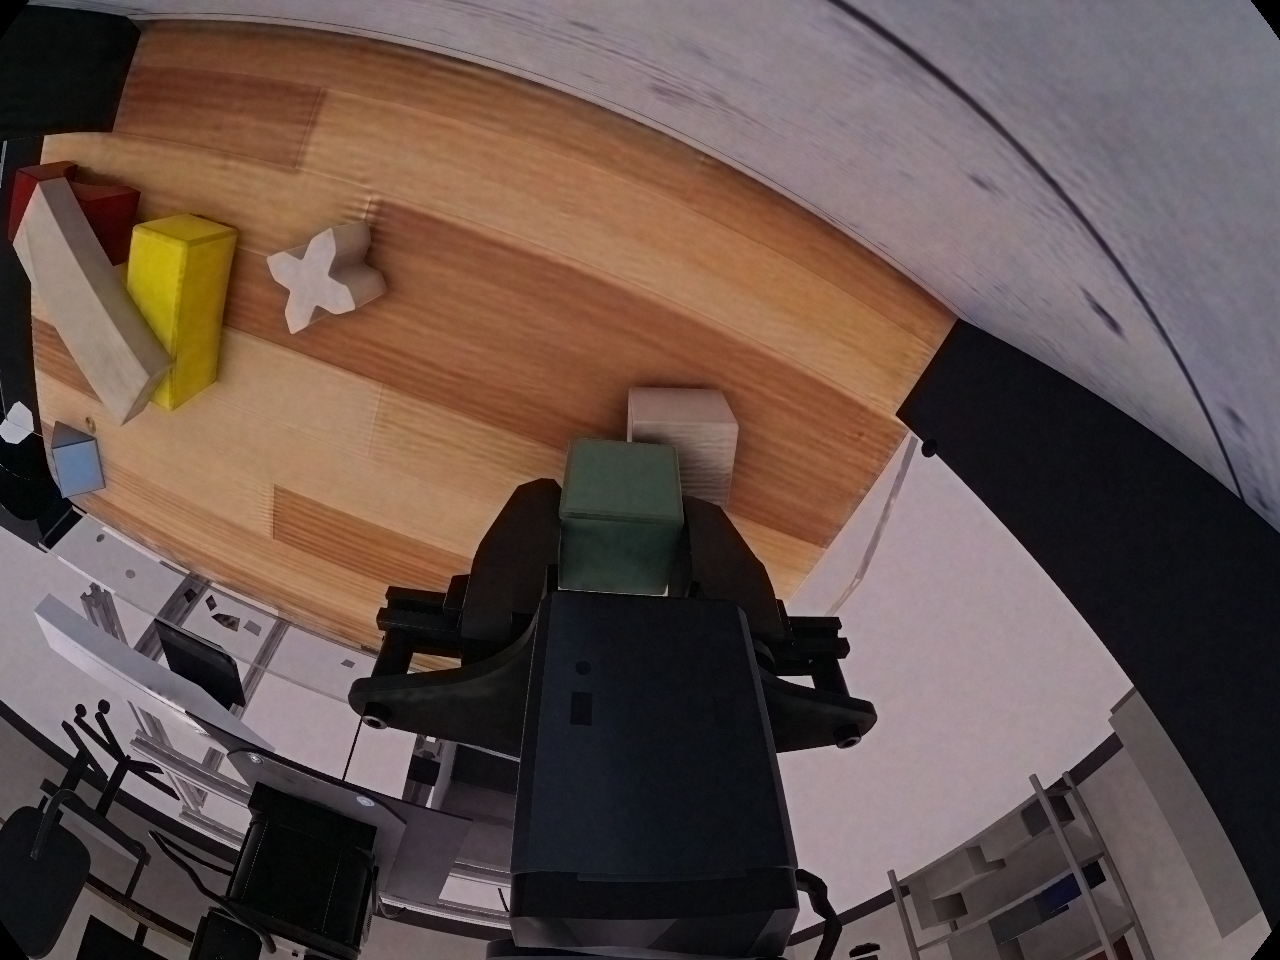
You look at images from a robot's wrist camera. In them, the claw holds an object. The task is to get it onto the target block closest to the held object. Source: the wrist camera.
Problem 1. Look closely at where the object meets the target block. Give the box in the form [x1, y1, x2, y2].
[420, 250, 830, 660]
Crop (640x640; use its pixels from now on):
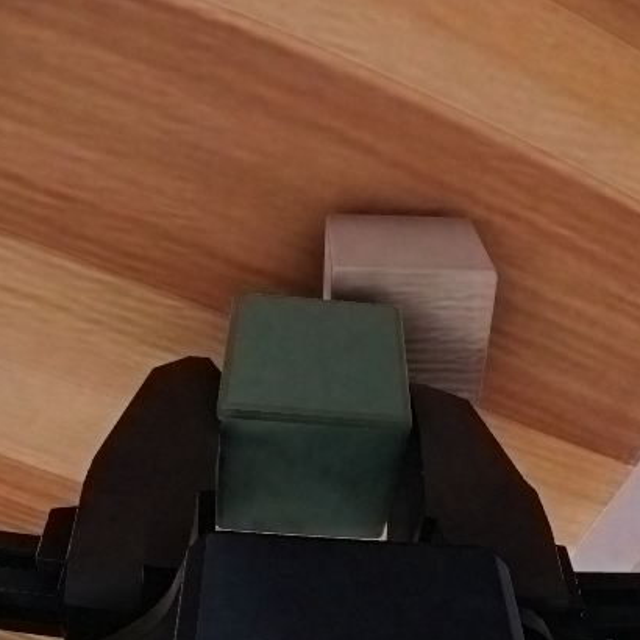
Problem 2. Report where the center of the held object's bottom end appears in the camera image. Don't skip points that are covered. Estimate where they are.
(309, 360)
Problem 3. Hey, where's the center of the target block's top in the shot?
(410, 343)
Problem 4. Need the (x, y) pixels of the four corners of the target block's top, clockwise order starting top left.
(330, 269), (500, 273), (479, 410), (325, 409)
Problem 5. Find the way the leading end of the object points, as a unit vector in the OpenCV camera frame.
[-0.02, -0.67, 0.75]
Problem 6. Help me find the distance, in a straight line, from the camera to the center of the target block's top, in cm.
15.5 cm
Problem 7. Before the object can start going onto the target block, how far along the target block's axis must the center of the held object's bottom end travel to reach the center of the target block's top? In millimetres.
3 mm
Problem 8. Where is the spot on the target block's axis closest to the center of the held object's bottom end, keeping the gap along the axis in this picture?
(412, 351)
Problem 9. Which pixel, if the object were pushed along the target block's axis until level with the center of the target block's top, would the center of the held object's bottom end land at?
(309, 351)
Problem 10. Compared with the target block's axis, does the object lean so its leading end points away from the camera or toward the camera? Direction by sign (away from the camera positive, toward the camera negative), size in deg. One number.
-11
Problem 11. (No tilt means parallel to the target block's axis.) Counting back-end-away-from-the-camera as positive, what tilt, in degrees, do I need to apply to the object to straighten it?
-11 degrees
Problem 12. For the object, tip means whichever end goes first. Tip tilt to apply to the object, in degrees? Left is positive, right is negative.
+3°
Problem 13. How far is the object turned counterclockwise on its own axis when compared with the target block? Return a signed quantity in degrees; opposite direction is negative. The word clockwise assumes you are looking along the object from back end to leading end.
-4
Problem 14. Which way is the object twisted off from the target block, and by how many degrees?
Clockwise, 4°
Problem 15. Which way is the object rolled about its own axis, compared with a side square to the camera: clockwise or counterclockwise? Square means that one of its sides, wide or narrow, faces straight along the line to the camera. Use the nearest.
Clockwise
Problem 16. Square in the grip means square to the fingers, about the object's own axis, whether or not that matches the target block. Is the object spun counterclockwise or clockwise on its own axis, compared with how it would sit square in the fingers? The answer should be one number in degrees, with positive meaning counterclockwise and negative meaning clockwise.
1
